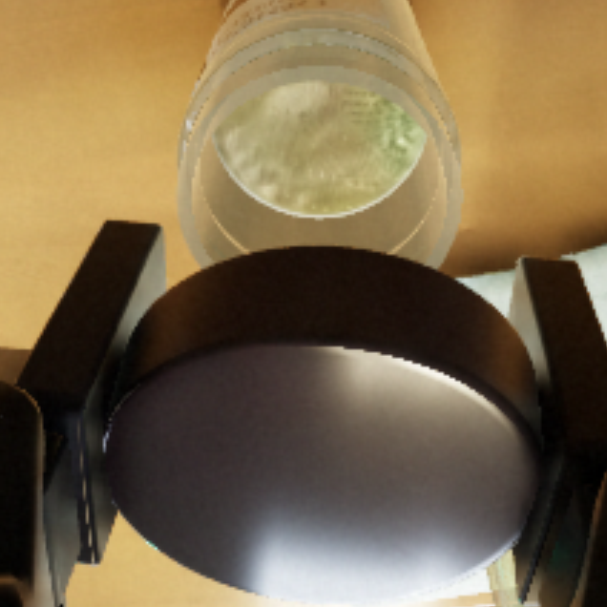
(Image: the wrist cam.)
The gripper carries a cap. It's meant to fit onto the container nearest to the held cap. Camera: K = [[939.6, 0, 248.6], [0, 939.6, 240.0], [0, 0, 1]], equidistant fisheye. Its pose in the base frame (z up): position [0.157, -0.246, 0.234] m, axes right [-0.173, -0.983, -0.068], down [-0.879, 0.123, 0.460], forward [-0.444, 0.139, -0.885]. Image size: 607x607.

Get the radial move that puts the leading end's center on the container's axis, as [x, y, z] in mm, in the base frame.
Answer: [7.4, 0.0, 0.0]

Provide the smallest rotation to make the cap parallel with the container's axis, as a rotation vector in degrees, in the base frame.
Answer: [5, 11, 0]

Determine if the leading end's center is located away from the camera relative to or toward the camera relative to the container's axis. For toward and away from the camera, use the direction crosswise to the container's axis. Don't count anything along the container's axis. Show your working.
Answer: Leading end at [327, 405], container at [319, 204]
Gap along the axis ≈ 34.2 mm
Pushed straight on, it lands at [326, 252]
Its miss has a component of 48.9 px away from the camera
Scale that way ≈ 6.62 px/mm
Offset = 48.9 / 6.62 = 7.4 mm
=> Away

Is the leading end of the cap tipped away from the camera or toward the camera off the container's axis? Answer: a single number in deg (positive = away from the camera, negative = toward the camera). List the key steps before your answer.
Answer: Leading end at [327, 405]
10 mm back along its center line: [320, 481]
If it were straight, that would be at [327, 468]
The difference has a component of 14.8 px away from the camera
At about 7.58 px/mm, that's 14.8 / 7.58 = 2.0 mm
Its back end leans asin(2.0 / 10) = 12° that way, so its leading end points toward the camera
=> -12

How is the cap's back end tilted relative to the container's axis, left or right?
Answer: Left

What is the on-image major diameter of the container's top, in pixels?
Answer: 287 px

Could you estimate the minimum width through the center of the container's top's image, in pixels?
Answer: 256 px

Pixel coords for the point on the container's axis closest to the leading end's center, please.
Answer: [318, 348]
